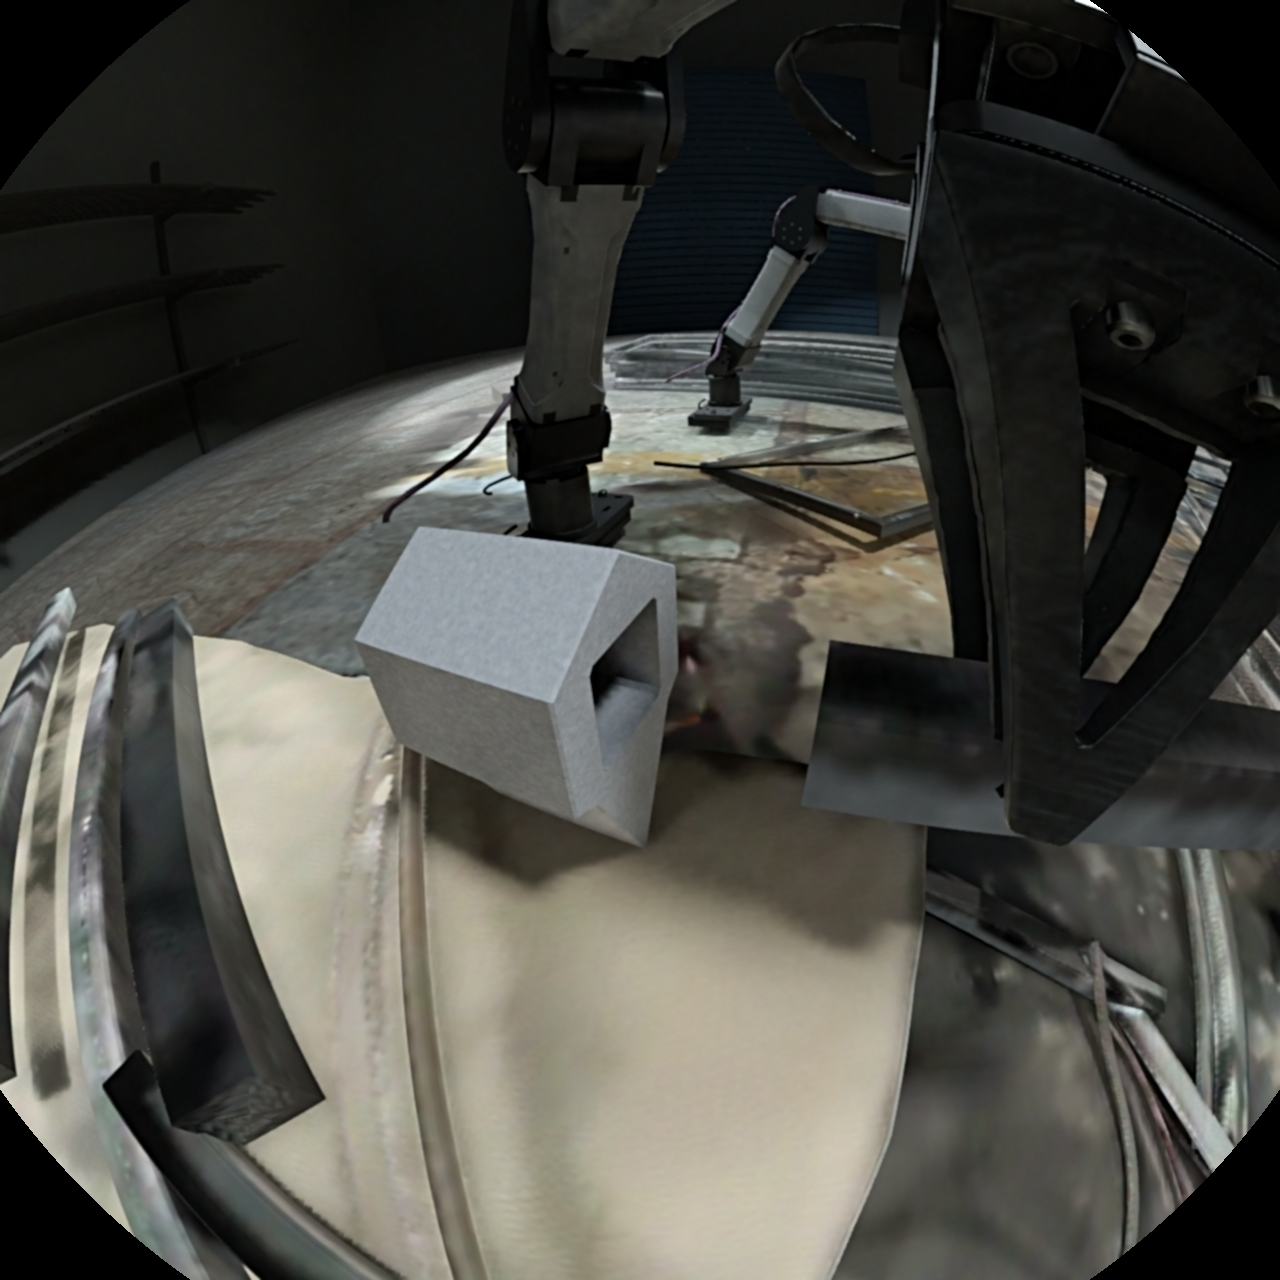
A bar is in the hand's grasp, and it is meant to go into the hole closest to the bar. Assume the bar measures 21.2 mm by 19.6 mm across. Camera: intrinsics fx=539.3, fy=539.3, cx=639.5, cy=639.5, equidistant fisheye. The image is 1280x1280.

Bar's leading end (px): (817, 721)
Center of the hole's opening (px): (630, 683)
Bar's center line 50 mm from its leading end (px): (1091, 760)
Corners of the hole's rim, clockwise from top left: (656, 593), (661, 692), (604, 775), (588, 670)
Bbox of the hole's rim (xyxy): [588, 593, 661, 775]
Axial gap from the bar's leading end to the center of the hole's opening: 30 mm
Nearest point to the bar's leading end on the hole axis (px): (813, 726)
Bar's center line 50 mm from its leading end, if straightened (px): (1092, 779)

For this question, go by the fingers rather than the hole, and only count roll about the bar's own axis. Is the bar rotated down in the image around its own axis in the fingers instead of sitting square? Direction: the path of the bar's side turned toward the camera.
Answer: Yes

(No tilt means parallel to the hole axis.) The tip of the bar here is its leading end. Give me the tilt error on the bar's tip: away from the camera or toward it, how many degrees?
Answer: Toward the camera, 2°

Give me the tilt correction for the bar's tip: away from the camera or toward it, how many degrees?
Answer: Away from the camera, 2°

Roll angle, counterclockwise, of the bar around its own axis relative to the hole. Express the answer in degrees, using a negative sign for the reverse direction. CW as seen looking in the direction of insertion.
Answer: -1

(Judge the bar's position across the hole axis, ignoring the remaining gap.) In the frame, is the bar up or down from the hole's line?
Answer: It's up from the line in the frame.

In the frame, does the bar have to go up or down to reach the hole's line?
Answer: It has to go down in the frame.

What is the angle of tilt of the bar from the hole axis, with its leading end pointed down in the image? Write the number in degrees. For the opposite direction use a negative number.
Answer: +4

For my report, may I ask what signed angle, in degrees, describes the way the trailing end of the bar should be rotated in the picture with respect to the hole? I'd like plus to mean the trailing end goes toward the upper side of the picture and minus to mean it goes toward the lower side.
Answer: -4°

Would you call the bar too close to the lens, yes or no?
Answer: No

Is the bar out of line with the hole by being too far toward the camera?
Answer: No
